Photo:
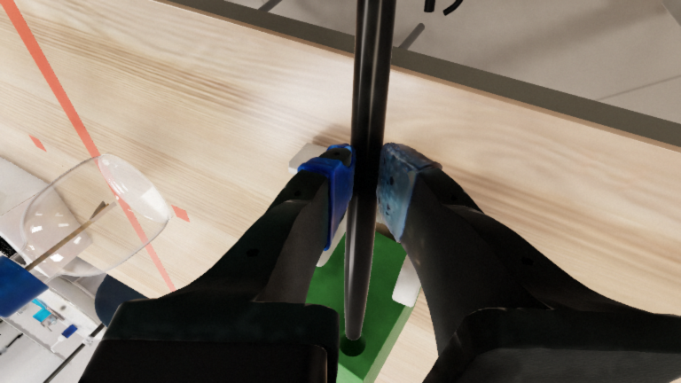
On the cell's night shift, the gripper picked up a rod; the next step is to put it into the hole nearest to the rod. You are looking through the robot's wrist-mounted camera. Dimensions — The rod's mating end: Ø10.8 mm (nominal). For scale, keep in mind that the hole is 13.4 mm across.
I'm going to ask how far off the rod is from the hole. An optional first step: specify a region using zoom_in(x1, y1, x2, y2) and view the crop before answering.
zoom_in(310, 270, 420, 380)
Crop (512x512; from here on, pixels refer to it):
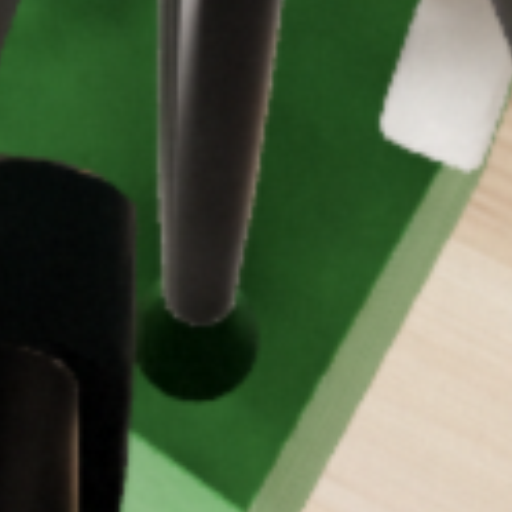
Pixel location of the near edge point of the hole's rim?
[187, 401]
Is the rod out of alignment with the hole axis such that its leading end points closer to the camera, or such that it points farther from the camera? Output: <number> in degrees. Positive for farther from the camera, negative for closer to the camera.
-18
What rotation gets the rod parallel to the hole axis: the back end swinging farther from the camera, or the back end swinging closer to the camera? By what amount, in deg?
Closer, 18 degrees
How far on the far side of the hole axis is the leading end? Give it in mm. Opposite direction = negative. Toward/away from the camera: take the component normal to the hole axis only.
-0.3
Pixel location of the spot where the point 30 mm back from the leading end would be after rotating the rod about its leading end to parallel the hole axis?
[213, 161]
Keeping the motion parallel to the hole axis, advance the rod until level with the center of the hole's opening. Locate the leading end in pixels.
[195, 337]
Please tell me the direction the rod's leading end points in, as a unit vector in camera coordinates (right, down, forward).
[-0.03, 0.90, 0.43]
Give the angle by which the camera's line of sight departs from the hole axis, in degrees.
22 degrees
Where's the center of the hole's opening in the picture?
[194, 334]
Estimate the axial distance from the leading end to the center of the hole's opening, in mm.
7.6 mm
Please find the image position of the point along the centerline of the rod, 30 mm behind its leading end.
[214, 71]
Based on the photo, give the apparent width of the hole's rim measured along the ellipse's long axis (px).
133 px
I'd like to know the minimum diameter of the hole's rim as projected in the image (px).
127 px
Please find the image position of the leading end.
[198, 306]
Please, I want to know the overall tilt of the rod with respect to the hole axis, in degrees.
19 degrees
